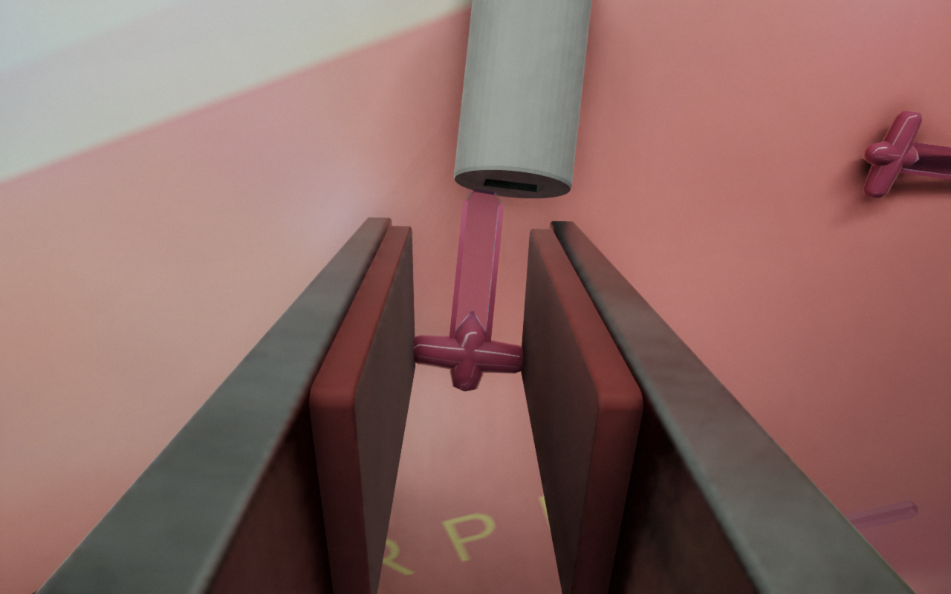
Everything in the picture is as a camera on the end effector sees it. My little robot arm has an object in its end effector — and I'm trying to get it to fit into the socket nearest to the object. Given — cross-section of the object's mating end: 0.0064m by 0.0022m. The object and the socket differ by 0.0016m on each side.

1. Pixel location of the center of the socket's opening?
(511, 185)
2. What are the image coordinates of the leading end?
(484, 191)
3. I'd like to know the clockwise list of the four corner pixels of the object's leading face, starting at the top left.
(466, 188), (502, 192), (501, 195), (466, 191)
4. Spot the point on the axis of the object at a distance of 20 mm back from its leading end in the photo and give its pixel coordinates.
(471, 318)
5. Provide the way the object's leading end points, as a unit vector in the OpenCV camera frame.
[0.10, -0.99, 0.04]
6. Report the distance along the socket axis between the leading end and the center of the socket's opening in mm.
3.2 mm
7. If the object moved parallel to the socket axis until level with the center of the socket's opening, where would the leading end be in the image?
(486, 171)
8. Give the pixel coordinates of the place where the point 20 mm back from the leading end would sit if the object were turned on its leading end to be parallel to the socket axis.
(470, 318)
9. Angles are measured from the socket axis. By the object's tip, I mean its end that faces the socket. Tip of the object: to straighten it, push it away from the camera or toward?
Toward
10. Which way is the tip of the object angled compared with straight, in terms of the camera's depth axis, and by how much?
Away from the camera, 2.2°
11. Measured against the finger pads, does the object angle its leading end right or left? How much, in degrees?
right, 4.8°
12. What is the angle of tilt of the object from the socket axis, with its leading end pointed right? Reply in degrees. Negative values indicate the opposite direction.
-0.5
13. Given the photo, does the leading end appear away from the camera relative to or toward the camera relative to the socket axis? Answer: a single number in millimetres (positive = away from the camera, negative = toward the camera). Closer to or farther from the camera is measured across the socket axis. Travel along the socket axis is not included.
-7.7
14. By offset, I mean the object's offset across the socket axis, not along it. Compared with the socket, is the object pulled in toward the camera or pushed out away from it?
Pulled in
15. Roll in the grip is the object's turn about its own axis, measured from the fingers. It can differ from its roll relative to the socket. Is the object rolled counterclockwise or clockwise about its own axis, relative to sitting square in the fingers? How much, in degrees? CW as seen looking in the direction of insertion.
clockwise, 0.8°
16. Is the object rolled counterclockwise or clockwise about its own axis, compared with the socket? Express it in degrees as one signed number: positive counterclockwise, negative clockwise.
+1.5
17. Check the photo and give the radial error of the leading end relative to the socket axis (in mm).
8.8 mm
